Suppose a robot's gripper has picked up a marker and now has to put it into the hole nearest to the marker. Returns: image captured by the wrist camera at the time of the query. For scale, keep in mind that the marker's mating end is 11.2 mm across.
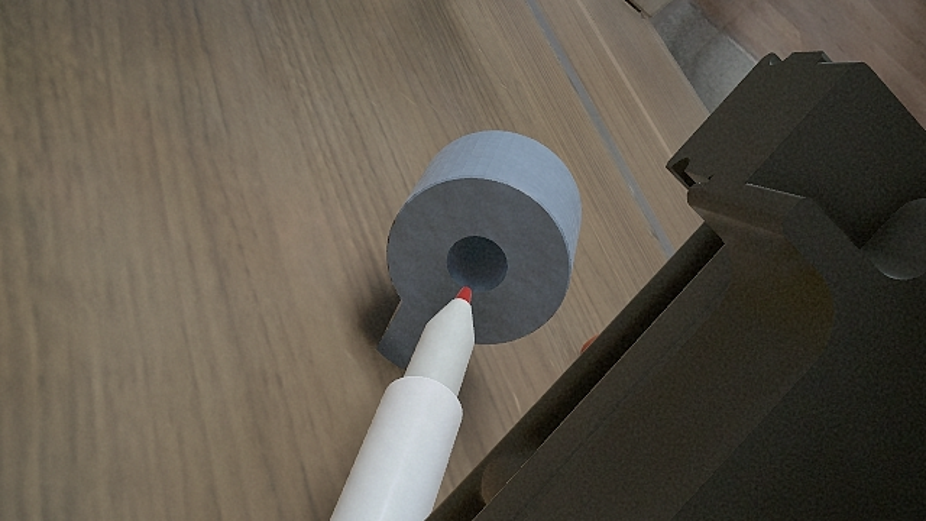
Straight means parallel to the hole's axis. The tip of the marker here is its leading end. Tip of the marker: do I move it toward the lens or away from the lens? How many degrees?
Away from the lens, 11°
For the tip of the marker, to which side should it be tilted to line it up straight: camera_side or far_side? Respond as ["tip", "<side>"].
["tip", "far_side"]
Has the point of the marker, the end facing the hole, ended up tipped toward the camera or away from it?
Toward the camera
